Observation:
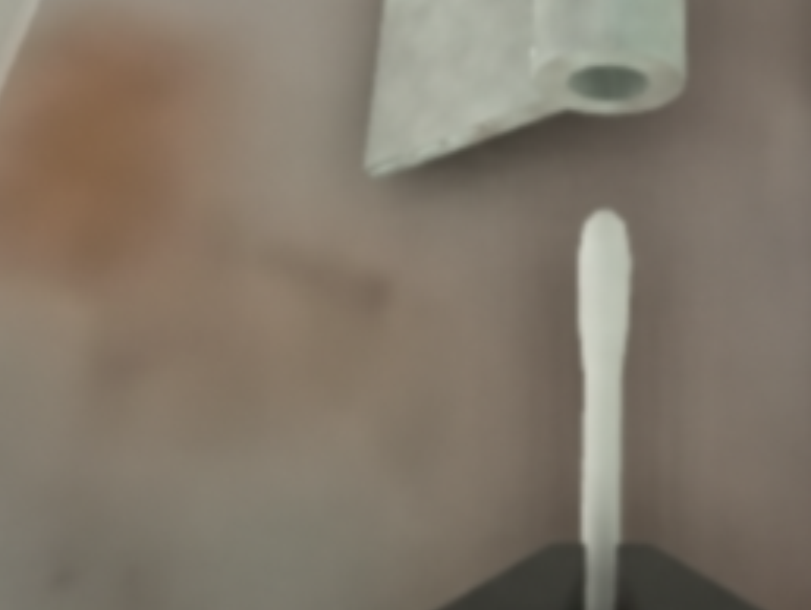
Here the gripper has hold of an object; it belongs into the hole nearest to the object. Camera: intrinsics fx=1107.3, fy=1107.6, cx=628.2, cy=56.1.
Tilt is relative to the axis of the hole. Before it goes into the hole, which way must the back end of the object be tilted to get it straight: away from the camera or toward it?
The back end must be tilted 8° toward the camera.
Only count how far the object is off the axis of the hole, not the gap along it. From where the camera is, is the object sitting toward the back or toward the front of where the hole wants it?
back
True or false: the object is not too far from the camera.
False
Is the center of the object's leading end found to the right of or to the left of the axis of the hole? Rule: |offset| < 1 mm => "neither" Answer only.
neither
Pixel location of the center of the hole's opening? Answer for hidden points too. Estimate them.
(608, 83)
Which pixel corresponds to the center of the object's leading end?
(605, 211)
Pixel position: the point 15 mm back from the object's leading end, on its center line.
(602, 403)
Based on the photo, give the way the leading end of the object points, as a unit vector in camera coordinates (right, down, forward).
[0.00, -0.95, 0.32]
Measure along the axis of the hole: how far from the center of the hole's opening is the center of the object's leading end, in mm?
10 mm
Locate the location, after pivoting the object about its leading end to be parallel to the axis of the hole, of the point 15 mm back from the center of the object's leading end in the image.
(601, 401)
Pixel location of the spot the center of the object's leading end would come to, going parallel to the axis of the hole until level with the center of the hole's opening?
(607, 100)
